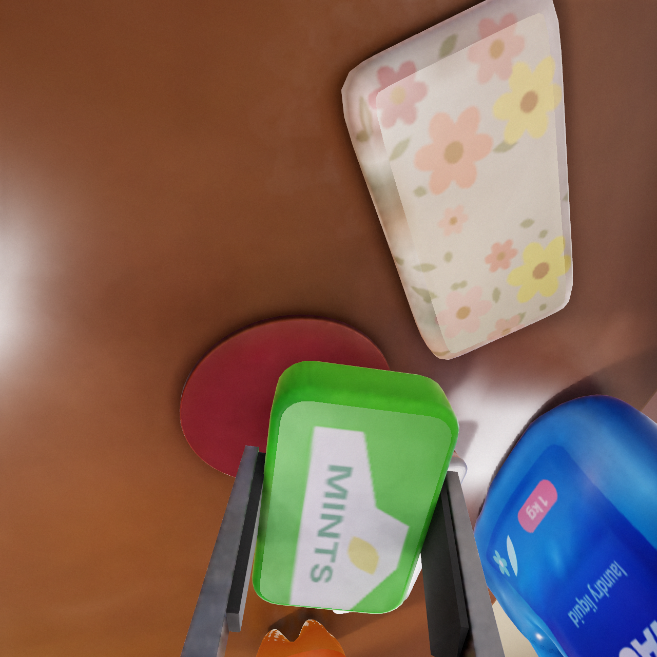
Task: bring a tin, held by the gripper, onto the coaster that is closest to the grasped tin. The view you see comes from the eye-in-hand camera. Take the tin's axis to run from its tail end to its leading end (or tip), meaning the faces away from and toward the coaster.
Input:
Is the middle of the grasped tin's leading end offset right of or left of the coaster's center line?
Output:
right

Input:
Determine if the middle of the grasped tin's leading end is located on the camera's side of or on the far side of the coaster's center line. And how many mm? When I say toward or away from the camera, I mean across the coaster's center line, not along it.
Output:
camera's side, 4.8 mm

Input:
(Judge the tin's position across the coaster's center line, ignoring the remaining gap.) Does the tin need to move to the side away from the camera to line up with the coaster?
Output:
Yes

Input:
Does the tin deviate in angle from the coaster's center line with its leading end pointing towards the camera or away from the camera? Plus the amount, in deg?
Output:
away, 12 degrees

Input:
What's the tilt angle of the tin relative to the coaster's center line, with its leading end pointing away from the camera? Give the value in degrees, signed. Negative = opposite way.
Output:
12

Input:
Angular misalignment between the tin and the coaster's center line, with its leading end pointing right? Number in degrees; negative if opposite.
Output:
11

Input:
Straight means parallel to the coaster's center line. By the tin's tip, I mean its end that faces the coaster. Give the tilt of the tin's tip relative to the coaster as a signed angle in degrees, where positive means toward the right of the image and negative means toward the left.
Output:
+11°

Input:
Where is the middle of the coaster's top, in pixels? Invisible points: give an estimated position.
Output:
(292, 411)

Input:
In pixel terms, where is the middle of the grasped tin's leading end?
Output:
(344, 473)

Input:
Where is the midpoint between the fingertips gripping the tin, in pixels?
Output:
(346, 479)

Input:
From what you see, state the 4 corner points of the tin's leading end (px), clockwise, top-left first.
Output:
(282, 354), (447, 376), (391, 565), (259, 551)

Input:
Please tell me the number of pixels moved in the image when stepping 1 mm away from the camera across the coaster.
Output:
1.7

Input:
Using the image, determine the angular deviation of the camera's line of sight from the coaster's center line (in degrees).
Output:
44 degrees

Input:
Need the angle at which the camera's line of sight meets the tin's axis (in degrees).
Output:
42 degrees

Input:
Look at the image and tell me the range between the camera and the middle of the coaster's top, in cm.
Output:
17.9 cm

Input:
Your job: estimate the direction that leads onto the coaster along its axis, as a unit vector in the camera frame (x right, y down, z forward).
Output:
[-0.22, -0.52, 0.83]

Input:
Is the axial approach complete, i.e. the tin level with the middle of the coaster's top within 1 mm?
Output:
no

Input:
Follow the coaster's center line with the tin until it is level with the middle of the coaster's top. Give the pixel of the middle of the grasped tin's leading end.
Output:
(319, 395)

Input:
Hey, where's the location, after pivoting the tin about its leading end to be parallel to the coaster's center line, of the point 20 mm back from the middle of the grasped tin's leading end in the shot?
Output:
(360, 526)
